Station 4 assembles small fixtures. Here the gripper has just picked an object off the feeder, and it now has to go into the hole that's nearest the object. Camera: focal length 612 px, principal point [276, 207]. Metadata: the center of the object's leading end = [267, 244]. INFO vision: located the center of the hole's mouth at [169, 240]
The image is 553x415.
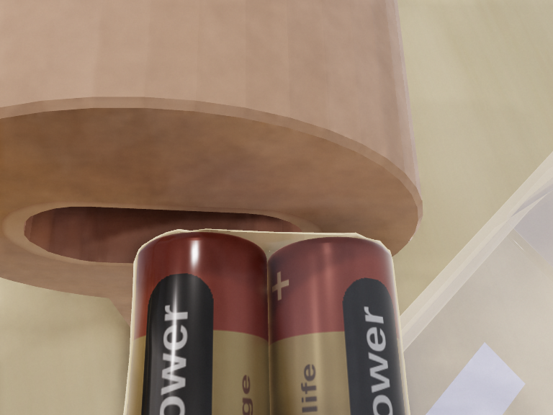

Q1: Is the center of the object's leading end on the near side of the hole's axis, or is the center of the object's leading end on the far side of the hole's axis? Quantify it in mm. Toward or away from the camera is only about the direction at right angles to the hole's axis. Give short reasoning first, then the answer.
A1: Leading end at [267, 244], hole at [169, 240]
Gap along the axis ≈ 2.4 mm
Pushed straight in, it lands at [267, 224]
Its miss has a component of 17.6 px to the near side
Scale that way ≈ 3.04 px/mm
Offset = 17.6 / 3.04 = 5.8 mm
Answer: near side, 5.8 mm

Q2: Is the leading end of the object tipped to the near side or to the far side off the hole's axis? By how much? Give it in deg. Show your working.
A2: If it were straight, the object would be seen about 70° from end-on
It's seen about 69° from end-on
Its tail end leans 70 - 69 = 1° to the near side, so its leading end points to the far side
Answer: far side, 1°

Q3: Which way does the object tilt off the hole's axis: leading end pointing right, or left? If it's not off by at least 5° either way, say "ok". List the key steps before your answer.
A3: Leading end at [267, 244]
10 mm back along its center line: [269, 332]
If it were straight, that would be at [269, 333]
The difference has a component of 0.4 px right
At about 9.44 px/mm, that's 0.4 / 9.44 = 0.0 mm
Its tail end leans asin(0.0 / 10) = 0° that way
Answer: ok

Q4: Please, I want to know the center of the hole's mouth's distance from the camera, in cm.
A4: 7.5 cm

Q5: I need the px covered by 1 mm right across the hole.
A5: 8.4

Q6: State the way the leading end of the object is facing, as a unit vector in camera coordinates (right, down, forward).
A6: [-0.03, -0.91, 0.41]
